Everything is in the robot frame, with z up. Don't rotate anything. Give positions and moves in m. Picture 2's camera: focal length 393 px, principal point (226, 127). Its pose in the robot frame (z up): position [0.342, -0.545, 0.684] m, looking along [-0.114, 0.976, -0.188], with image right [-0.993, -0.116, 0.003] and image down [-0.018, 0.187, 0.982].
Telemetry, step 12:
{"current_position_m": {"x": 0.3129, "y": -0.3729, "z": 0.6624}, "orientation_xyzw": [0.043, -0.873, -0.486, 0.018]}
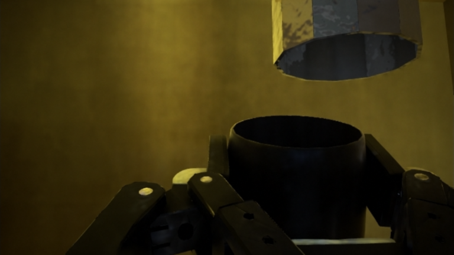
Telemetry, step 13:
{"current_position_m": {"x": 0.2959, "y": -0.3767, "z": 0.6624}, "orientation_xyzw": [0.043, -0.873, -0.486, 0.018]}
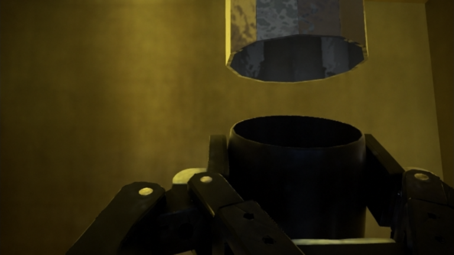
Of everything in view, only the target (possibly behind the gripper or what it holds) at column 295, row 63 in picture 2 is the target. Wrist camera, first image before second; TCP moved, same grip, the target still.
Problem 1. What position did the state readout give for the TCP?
{"x": 0.2959, "y": -0.3767, "z": 0.6624}
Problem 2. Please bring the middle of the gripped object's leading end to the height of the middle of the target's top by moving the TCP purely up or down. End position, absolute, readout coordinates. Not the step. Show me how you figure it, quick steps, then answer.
Now at {"x": 0.2959, "y": -0.3767, "z": 0.6624}
Move by {"x": 0.0000, "y": 0.0000, "z": -0.0209}
x: 0.2959 + 0.0000 = 0.2959
y: -0.3767 + 0.0000 = -0.3767
z: 0.6624 - 0.0209 = 0.6415
So: {"x": 0.2959, "y": -0.3767, "z": 0.6415}
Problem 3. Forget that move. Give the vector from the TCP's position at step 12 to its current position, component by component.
{"x": -0.0170, "y": -0.0038, "z": 0.0000}
